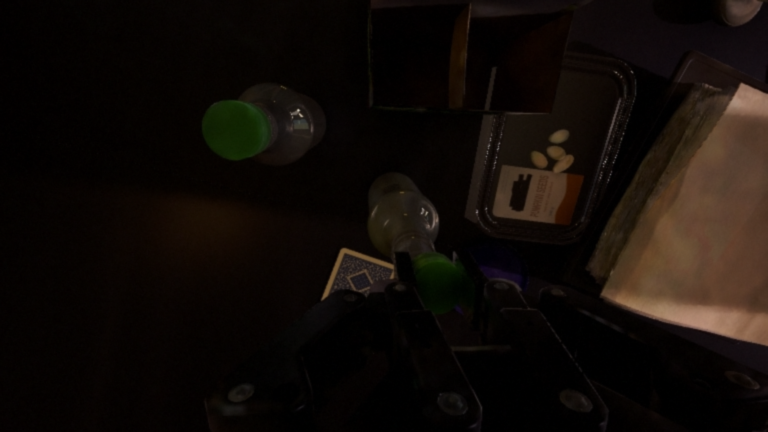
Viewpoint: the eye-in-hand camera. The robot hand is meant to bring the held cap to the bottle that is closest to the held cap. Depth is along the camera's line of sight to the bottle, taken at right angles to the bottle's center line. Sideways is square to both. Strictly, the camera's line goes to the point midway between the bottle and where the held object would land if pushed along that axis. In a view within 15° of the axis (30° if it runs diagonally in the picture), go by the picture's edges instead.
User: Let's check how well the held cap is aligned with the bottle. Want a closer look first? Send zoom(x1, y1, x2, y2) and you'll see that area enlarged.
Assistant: zoom(360, 210, 470, 320)
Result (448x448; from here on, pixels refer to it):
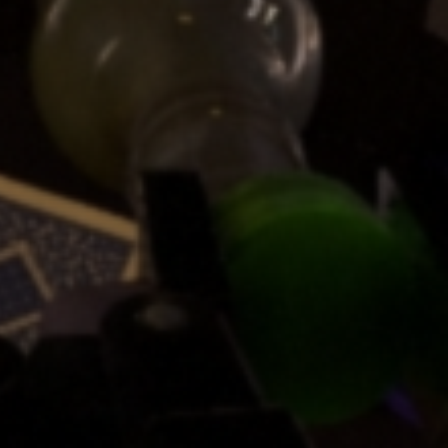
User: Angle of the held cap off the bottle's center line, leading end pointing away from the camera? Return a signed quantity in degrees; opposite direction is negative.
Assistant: +8
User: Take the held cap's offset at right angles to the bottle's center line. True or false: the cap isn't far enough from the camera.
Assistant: False
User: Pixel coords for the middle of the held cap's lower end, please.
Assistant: [287, 268]
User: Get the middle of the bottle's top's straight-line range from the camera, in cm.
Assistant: 17.4 cm
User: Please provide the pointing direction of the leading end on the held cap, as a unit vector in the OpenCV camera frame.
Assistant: [-0.03, -0.15, 0.99]
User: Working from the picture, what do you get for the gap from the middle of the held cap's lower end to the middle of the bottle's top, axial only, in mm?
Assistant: 4.7 mm
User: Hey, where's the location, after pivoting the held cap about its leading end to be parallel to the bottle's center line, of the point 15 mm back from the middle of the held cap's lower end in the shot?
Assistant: [312, 330]
